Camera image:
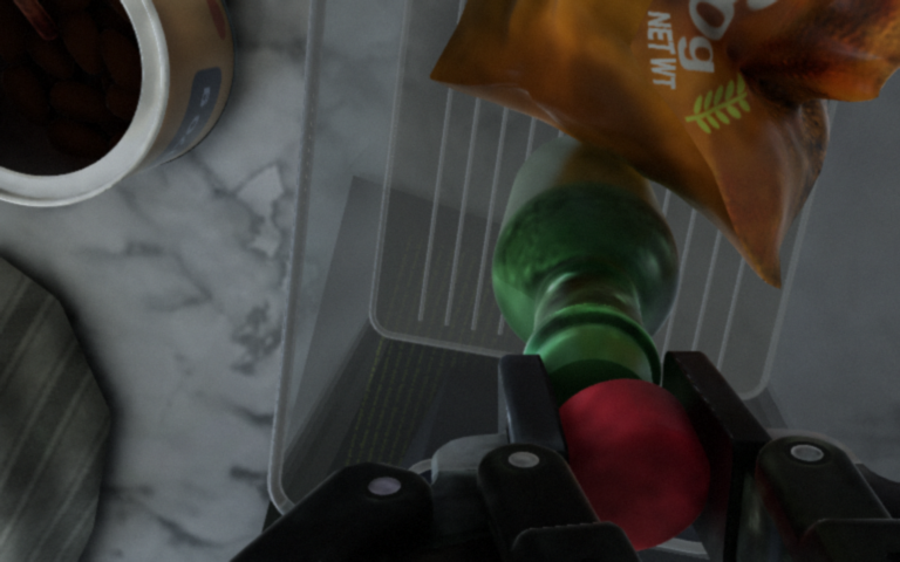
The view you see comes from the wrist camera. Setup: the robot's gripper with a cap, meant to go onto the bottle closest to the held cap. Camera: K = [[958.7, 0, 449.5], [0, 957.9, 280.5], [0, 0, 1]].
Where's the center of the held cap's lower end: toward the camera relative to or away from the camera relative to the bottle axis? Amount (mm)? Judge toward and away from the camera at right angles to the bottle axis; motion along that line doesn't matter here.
Away, 2.1 mm

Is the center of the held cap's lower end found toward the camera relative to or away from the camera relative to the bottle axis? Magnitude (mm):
Away, 2.1 mm
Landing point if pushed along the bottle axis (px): (615, 428)
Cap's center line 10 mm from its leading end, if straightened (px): (619, 469)
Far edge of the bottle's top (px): (598, 475)
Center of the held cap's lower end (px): (616, 440)
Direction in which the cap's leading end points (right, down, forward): [-0.06, -0.44, 0.89]
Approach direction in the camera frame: [0.12, -0.28, 0.95]
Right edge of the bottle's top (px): (657, 414)
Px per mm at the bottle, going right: 6.0
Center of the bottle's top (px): (593, 418)
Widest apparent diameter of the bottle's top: 128 px
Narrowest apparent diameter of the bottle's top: 115 px

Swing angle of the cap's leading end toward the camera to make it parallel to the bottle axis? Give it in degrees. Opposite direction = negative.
-11

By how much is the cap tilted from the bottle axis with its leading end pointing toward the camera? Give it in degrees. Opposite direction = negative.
11
